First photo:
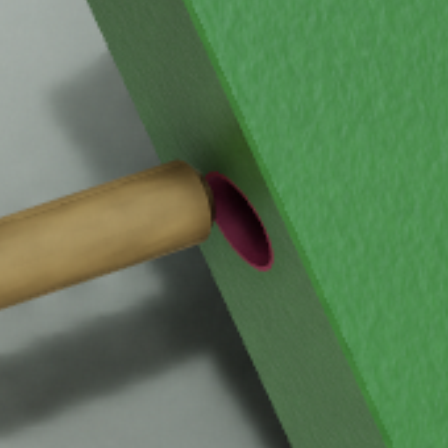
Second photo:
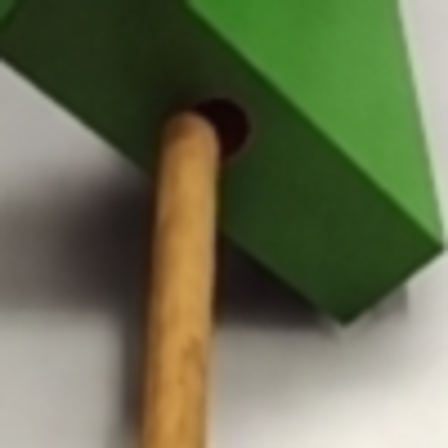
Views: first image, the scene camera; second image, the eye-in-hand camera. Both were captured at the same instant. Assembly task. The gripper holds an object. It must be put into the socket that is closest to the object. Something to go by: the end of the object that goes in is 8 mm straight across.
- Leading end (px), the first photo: (200, 197)
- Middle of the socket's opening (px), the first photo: (238, 221)
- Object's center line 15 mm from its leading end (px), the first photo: (57, 244)
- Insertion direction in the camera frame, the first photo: [0.79, -0.50, 0.35]
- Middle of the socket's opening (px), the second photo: (215, 130)
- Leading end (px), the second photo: (189, 137)
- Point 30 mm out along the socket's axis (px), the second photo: (244, 312)
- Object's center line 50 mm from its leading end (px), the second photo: (175, 404)
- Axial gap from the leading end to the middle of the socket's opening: 1.5 mm
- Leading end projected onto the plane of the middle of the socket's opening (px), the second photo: (188, 128)
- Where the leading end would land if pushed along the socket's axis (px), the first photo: (213, 189)

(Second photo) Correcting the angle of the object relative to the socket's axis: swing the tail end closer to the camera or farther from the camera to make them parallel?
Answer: Farther

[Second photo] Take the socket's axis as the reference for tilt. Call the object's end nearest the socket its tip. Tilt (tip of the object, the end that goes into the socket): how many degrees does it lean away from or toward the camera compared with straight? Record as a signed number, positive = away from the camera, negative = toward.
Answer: 11°

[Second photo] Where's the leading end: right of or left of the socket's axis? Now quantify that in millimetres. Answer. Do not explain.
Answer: Left, 3.8 mm

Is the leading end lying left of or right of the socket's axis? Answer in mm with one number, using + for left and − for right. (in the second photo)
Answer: +3.8

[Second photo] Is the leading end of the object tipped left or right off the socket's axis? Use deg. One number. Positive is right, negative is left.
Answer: +7

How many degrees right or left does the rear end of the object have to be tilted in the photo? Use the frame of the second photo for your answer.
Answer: 7° right.

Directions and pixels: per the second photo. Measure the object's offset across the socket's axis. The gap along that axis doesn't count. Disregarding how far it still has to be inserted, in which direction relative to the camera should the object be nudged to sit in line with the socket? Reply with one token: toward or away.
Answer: away

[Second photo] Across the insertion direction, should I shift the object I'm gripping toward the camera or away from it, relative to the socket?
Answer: I should shift it away from the camera.
